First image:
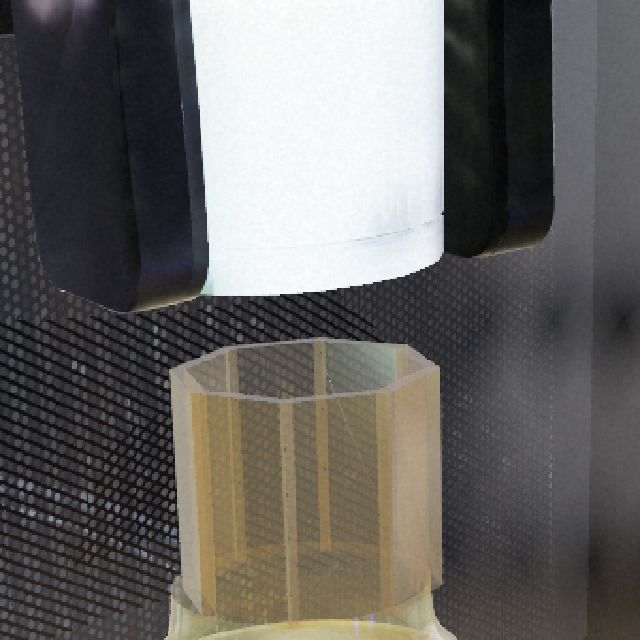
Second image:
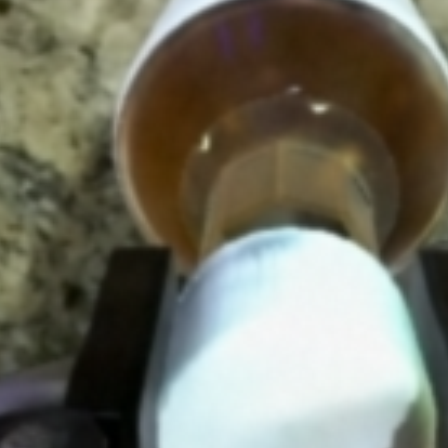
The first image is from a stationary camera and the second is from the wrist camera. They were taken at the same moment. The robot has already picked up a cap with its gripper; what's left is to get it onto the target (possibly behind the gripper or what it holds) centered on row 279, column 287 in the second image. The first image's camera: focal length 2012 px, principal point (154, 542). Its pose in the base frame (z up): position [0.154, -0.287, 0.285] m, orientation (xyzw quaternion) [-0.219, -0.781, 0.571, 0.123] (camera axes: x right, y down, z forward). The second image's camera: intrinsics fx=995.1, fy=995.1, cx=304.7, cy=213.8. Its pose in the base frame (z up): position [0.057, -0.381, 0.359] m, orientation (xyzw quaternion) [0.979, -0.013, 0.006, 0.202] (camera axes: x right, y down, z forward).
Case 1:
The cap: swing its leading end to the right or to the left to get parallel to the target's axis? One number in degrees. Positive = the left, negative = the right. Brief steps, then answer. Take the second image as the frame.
Leading end at (290, 338)
20 mm back along its center line: (294, 431)
If it were straight, that would be at (291, 432)
The difference has a component of 2.8 px to the right
At about 9.29 px/mm, that's 2.8 / 9.29 = 0.3 mm
Its tail end leans asin(0.3 / 20) = 1° that way, so its leading end points to the left
So: -1

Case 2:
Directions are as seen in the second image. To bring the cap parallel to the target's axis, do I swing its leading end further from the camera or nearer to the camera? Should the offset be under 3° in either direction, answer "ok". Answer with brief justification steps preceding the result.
If it were straight, the cap would be seen about 30° from end-on
It's seen about 30° from end-on
Its tail end leans 30 - 30 = 0°
So: ok

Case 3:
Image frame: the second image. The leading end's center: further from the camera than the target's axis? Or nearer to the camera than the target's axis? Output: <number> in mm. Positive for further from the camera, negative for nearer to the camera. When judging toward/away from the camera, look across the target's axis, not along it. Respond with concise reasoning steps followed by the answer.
The second image: leading end at (290, 338), target at (287, 279)
The first image: leading end at (278, 260), target at (303, 368)
Let g be the gap along the axis, d the offset away from the second image's camera, and s the offset to the right in the second image
s ≈ 0.3 mm
In the second image it looks 7.4 mm out along the axis: 0.46 g + 0.89 d = 7.4
In the first image it looks 10.1 mm out along the axis: 0.97 g + 0.2 d - 0.12 s = 10.1
Solving: g = 9.8 mm, d = 3.3 mm
So: 3.3
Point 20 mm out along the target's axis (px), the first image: (296, 152)
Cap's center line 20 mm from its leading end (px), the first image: (268, 40)
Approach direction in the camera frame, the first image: [0.06, 0.95, 0.32]
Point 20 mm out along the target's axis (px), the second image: (287, 358)
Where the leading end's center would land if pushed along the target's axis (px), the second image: (290, 301)
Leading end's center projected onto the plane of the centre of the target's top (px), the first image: (282, 362)

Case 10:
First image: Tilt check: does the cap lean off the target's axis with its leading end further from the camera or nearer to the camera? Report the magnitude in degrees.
Further, 1°

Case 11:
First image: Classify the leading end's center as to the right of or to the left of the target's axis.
Left

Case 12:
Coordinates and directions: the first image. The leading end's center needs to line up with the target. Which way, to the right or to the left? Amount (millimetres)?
Right, 2.0 mm
